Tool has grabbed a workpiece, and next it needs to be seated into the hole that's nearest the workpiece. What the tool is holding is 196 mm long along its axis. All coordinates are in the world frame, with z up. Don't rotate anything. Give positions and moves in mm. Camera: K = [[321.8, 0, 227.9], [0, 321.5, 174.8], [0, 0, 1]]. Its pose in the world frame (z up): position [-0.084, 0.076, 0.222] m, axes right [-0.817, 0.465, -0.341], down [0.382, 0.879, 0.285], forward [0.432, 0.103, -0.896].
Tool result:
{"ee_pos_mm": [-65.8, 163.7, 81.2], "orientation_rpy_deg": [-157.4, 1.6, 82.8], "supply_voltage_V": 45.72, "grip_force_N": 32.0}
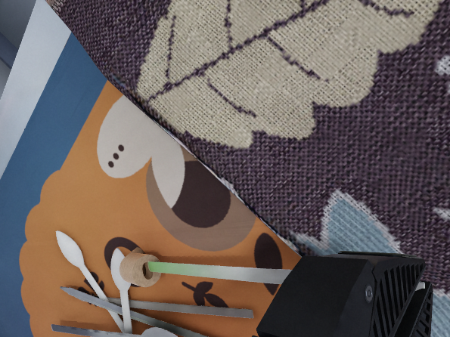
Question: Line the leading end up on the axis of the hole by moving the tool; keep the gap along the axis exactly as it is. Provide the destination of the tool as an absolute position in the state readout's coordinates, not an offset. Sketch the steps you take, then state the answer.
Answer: Now at [-65.8, 163.7, 81.2]
Move by [0.8, 4.0, 0.9]
x: -65.8 + 0.8 = -65.0
y: 163.7 + 4.0 = 167.7
z: 81.2 + 0.9 = 82.1
Final answer: [-65.0, 167.7, 82.1]
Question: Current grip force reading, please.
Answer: 32.0 N
